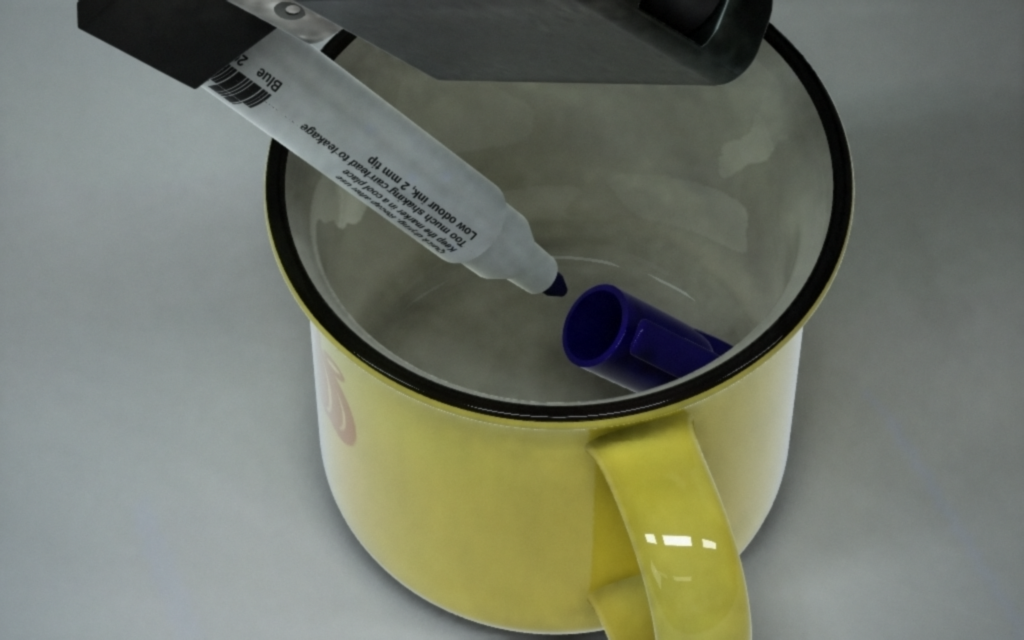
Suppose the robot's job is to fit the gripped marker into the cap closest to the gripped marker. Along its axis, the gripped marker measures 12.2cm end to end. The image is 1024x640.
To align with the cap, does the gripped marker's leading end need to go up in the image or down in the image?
down
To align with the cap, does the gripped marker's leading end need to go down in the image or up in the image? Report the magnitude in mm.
3 mm down
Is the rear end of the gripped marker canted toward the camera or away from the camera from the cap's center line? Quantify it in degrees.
5° toward
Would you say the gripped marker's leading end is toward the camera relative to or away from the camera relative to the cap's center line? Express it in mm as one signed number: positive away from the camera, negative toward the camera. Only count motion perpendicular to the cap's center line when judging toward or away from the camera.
-6
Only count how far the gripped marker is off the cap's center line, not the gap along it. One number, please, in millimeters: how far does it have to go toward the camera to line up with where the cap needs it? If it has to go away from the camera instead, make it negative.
-6 mm
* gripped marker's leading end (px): [564, 292]
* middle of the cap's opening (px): [594, 325]
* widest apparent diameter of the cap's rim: 74 px
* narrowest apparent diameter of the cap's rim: 50 px
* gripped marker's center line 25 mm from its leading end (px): [480, 230]
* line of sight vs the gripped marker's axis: 43°
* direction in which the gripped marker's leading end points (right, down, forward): [0.57, 0.40, 0.72]
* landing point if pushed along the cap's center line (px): [623, 321]
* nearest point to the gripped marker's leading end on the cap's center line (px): [534, 296]
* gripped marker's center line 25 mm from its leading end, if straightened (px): [463, 242]
